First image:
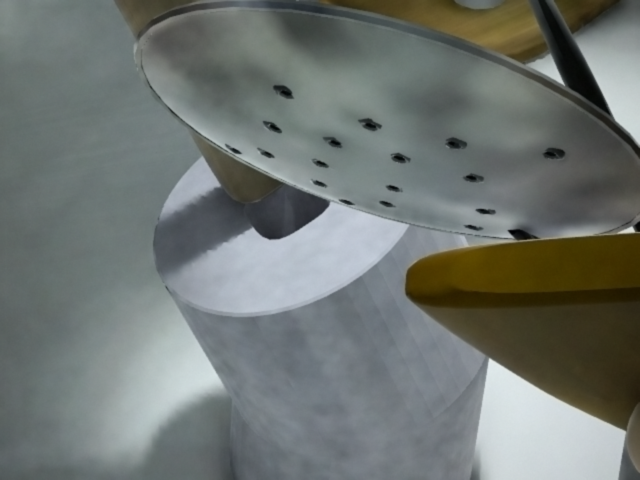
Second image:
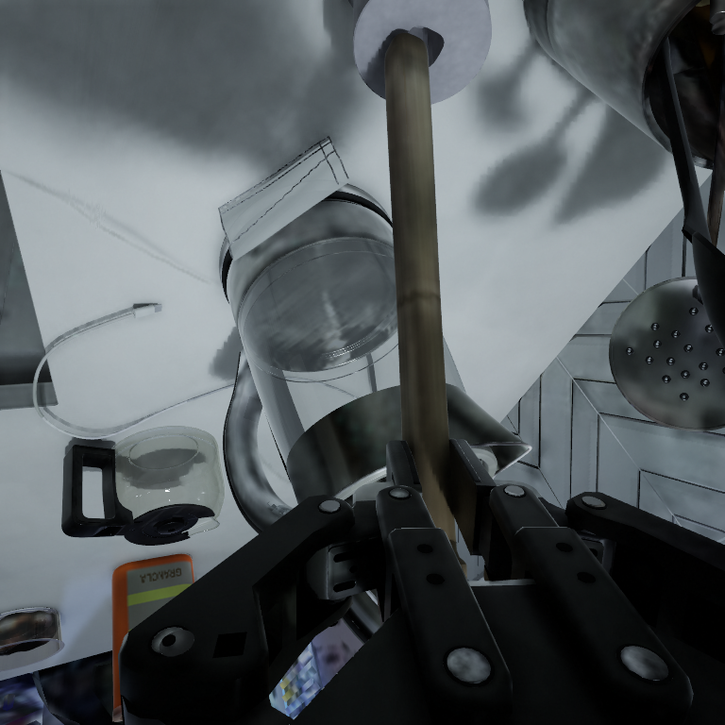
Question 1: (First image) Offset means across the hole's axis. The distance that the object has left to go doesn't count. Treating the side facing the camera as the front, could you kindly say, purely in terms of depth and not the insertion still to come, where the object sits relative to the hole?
Behind it

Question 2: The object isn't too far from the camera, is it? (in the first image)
Yes, it is.

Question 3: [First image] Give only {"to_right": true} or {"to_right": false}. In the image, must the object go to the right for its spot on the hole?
{"to_right": true}

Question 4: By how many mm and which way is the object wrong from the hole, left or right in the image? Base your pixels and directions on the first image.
2.4 mm left
